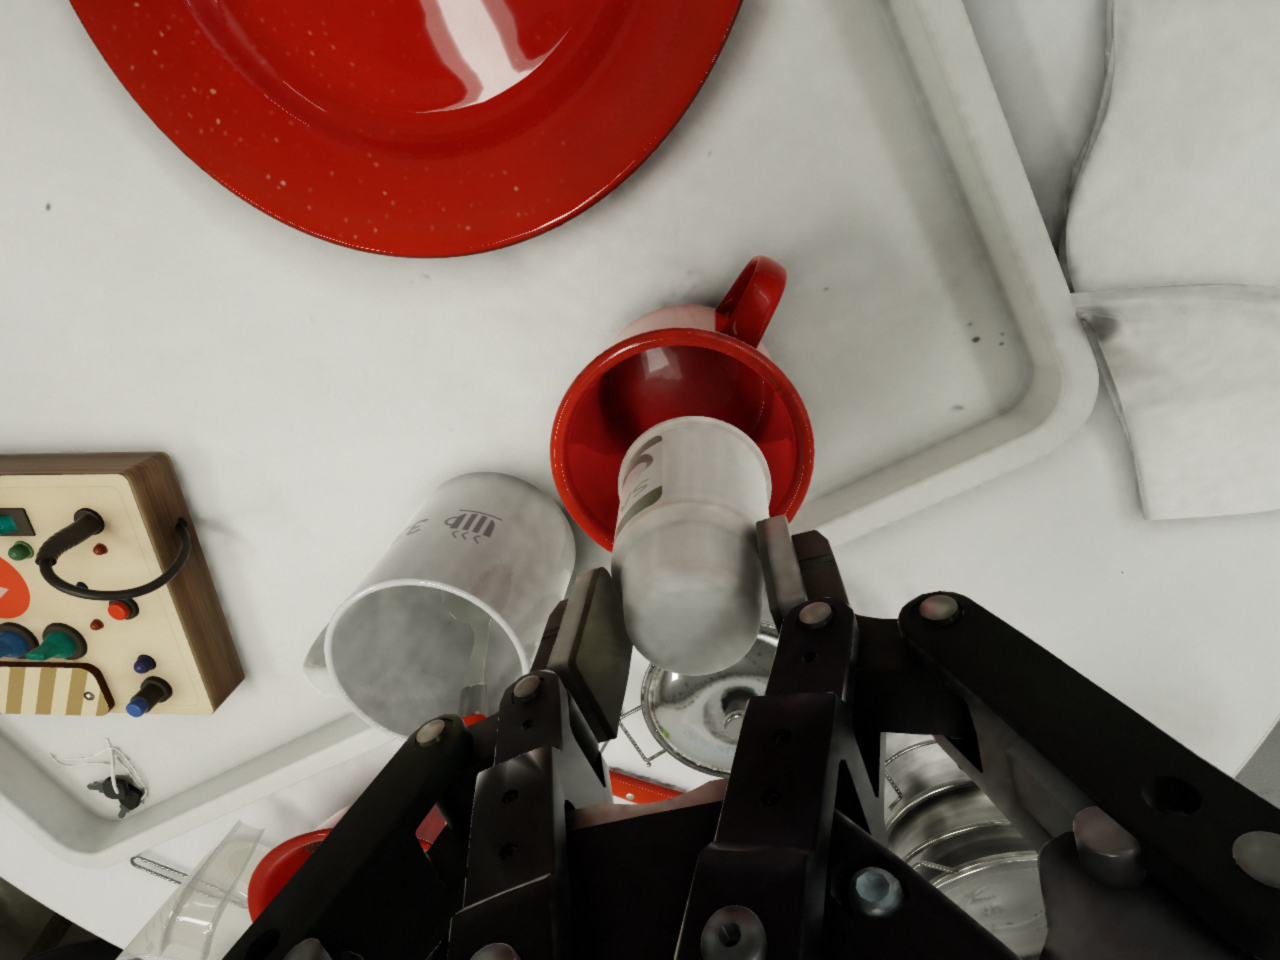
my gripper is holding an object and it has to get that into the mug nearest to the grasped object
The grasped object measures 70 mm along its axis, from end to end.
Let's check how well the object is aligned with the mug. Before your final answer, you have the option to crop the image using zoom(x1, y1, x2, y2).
zoom(370, 250, 950, 830)
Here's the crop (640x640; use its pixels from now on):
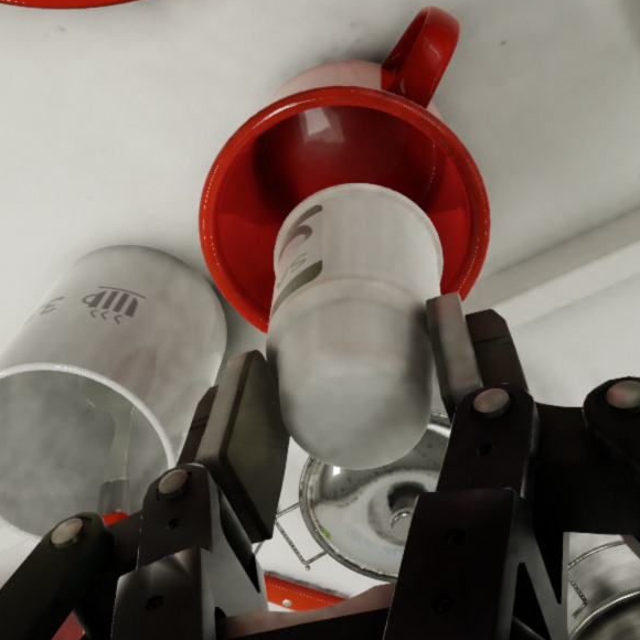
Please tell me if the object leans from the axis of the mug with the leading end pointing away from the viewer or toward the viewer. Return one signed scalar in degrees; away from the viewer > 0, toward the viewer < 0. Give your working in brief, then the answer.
Leading end at (357, 260)
50 mm back along its center line: (355, 361)
If it were straight, that would be at (353, 355)
The difference has a component of 6.1 px away from the viewer
At about 4.04 px/mm, that's 6.1 / 4.04 = 1.5 mm
Its tail end leans asin(1.5 / 50) = 2° that way, so its leading end points toward the viewer
So: -2
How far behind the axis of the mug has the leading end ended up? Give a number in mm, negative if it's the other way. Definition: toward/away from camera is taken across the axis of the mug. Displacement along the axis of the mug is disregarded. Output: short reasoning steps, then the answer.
Leading end at (357, 260), mug at (341, 234)
Gap along the axis ≈ 32.0 mm
Pushed straight in, it lands at (359, 218)
Its miss has a component of 17.7 px toward the viewer
Scale that way ≈ 2.99 px/mm
Offset = 17.7 / 2.99 = 5.9 mm
So: -5.9
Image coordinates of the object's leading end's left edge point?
(274, 254)
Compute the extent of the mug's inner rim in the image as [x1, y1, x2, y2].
[211, 104, 475, 348]
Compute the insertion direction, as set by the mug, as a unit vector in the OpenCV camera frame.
[0.09, -0.40, 0.91]
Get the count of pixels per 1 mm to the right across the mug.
3.2
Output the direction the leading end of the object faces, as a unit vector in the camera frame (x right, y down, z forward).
[0.08, -0.43, 0.90]
